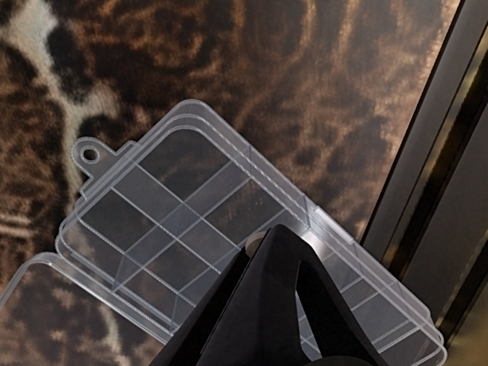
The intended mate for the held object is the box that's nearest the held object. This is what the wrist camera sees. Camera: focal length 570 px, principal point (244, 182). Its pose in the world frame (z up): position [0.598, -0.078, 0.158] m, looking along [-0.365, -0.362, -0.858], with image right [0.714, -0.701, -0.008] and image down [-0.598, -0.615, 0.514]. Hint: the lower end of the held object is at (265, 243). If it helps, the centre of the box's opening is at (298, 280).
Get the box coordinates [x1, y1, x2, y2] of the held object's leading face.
[245, 228, 285, 257]
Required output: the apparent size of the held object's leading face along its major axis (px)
41 px
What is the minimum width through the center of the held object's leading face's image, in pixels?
29 px
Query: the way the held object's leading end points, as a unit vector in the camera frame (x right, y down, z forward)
[-0.04, -0.63, 0.78]
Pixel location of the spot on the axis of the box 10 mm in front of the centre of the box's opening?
(300, 303)
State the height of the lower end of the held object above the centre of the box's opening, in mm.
2.1 mm
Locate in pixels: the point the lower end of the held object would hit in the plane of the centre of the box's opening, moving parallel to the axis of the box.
(265, 238)
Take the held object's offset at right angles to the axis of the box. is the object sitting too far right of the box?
no
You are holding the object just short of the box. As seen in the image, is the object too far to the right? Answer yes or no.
No
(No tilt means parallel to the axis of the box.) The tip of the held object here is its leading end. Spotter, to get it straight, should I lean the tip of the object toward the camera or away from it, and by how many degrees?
Away from the camera, 8°
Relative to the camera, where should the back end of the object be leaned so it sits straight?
Toward the camera
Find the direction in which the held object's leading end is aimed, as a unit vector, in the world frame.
[0.06, 0.13, -0.99]
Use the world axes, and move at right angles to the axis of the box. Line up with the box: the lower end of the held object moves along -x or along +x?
-x
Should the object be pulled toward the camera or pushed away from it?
pushed
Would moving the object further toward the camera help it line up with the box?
No
